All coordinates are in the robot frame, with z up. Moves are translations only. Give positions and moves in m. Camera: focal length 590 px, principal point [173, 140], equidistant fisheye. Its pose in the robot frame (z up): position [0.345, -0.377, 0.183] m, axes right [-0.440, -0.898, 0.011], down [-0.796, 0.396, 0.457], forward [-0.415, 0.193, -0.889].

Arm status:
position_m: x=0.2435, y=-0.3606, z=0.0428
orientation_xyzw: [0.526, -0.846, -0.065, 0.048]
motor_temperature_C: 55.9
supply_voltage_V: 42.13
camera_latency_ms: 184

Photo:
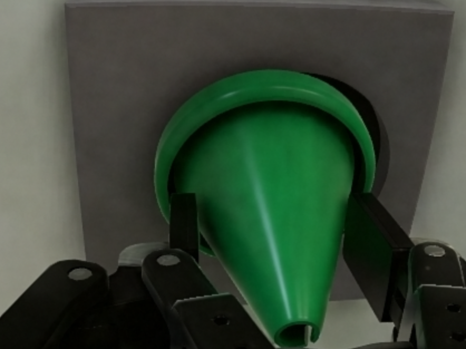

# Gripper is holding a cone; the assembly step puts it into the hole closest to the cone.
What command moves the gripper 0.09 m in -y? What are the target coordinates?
x=0.2435, y=-0.4506, z=0.0428
